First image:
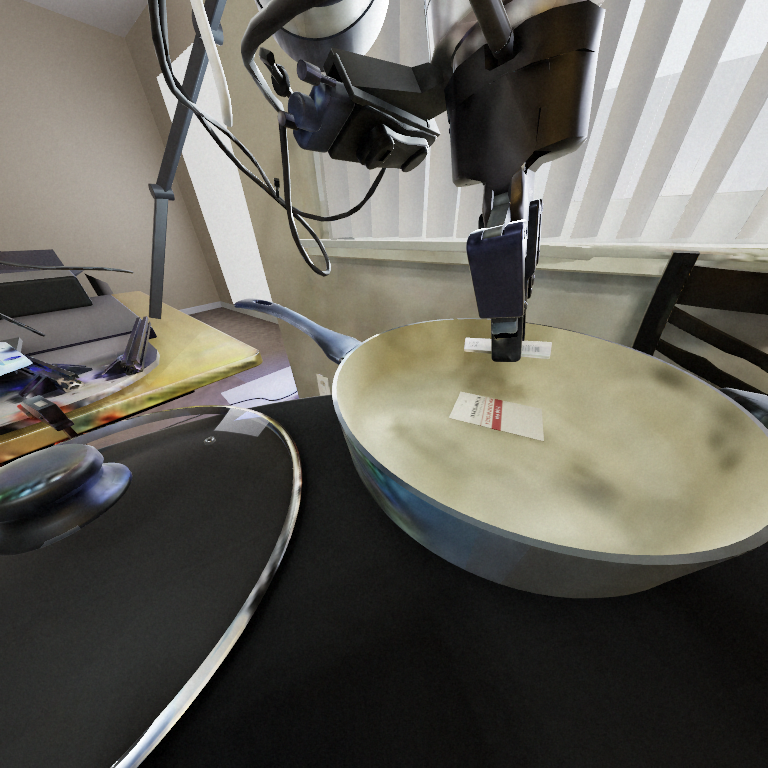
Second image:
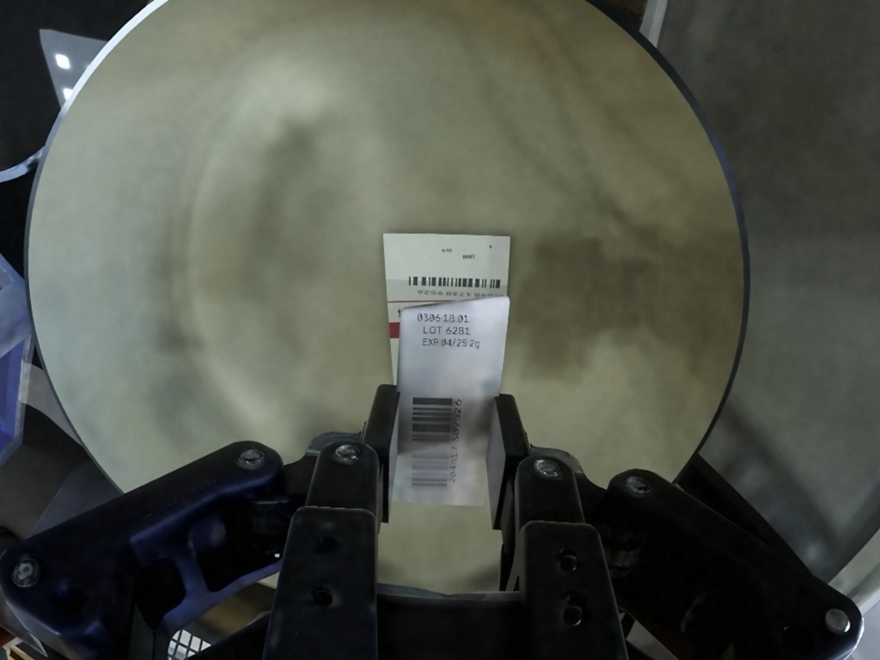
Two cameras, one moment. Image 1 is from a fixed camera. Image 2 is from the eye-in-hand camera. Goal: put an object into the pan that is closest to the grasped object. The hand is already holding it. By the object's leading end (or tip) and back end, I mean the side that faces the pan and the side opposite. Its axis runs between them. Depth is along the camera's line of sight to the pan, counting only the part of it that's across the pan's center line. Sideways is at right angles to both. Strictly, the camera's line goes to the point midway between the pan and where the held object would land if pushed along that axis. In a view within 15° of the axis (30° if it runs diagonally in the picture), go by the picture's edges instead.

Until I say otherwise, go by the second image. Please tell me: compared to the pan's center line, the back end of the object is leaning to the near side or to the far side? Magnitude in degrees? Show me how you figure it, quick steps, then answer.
Leading end at (443, 410)
10 mm back along its center line: (444, 429)
If it were straight, that would be at (444, 432)
The difference has a component of 3.0 px to the near side
At about 2.82 px/mm, that's 3.0 / 2.82 = 1.1 mm
Its back end leans asin(1.1 / 10) = 6° that way, so its leading end points to the far side
Answer: near side, 6°
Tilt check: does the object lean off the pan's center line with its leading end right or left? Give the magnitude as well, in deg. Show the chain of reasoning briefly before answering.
Leading end at (443, 410)
10 mm back along its center line: (444, 429)
If it were straight, that would be at (444, 432)
The difference has a component of 0.8 px left
At about 3.66 px/mm, that's 0.8 / 3.66 = 0.2 mm
Its back end leans asin(0.2 / 10) = 1° that way, so its leading end points right
Answer: right, 1°
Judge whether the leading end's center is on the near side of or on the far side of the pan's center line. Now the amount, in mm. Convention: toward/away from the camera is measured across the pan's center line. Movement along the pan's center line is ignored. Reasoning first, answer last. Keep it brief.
The second image: leading end at (443, 410), pan at (351, 407)
The first image: leading end at (503, 348), pan at (504, 371)
Let g be the gap along the axis, d the offset away from the second image's camera, and s the offset to the right in the second image
s ≈ 27.7 mm
In the second image it looks -5.2 mm out along the axis: 0.62 g + 0.78 d - 0.13 s = -5.2
In the first image it looks 19.3 mm out along the axis: 0.89 g - 0.04 d + 0.45 s = 19.3
Solving: g = 7.3 mm, d = -7.9 mm
Answer: near side, 7.9 mm
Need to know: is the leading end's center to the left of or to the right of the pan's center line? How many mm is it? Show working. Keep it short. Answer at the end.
Leading end at (443, 410), pan at (351, 407)
Gap along the axis ≈ 7.3 mm
Pushed straight in, it lands at (442, 396)
Its miss has a component of 89.8 px right
Scale that way ≈ 3.24 px/mm
Offset = 89.8 / 3.24 = 27.7 mm
Answer: right, 27.7 mm
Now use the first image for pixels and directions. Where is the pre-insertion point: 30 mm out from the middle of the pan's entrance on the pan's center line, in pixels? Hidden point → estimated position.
(513, 335)
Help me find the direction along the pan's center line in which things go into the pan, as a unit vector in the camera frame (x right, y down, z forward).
[0.03, 0.85, 0.53]
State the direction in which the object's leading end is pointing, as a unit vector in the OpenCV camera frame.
[0.13, 0.86, 0.49]
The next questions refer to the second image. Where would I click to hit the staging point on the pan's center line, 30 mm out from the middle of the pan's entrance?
(336, 475)
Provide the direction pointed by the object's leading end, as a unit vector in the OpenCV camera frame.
[-0.02, -0.35, 0.94]
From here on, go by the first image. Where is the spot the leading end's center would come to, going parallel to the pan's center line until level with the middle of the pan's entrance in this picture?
(501, 356)
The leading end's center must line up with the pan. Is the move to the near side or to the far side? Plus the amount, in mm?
near side, 28.3 mm
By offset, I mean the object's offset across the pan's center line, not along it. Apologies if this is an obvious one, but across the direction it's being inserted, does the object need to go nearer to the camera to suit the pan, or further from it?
nearer
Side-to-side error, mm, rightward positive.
-5.0 mm
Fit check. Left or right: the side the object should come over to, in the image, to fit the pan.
Right
